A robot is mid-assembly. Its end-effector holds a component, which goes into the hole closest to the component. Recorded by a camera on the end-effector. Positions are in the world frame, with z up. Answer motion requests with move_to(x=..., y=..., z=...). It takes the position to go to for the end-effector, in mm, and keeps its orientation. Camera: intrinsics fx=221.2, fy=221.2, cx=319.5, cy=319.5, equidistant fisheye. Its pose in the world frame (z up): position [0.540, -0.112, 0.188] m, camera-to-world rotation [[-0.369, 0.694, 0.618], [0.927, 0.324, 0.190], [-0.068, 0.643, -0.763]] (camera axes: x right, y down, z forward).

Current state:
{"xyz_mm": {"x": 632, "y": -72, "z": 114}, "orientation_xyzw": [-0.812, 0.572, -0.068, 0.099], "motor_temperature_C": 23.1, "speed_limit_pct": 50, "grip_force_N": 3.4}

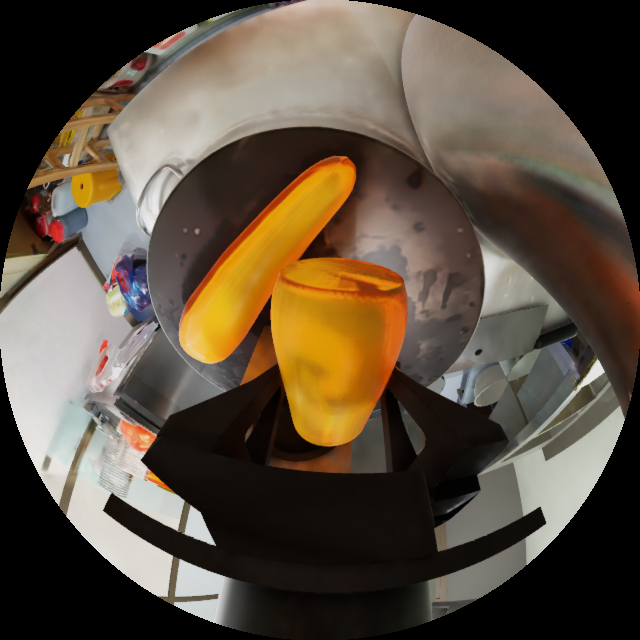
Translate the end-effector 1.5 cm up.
move_to(x=632, y=-72, z=129)
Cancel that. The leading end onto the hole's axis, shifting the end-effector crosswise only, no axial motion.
move_to(x=639, y=-90, z=115)
